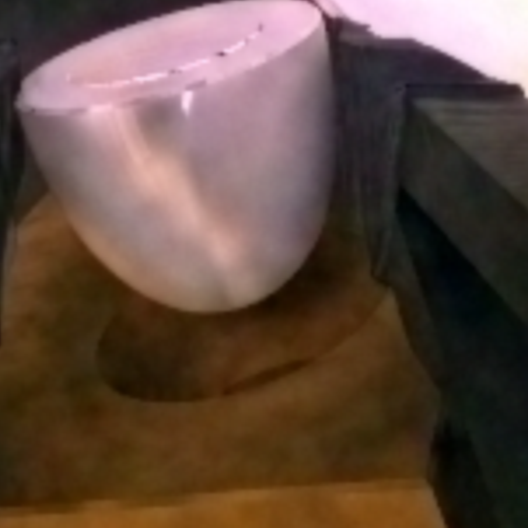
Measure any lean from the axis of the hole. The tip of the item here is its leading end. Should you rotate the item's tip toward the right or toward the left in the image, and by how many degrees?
Toward the right, 3.9°

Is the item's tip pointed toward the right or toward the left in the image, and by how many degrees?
Toward the left, 3.9°

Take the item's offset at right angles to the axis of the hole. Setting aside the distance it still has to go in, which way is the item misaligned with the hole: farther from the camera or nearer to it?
Nearer

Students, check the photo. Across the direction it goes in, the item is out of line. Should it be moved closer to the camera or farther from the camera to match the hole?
Farther

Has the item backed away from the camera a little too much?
No
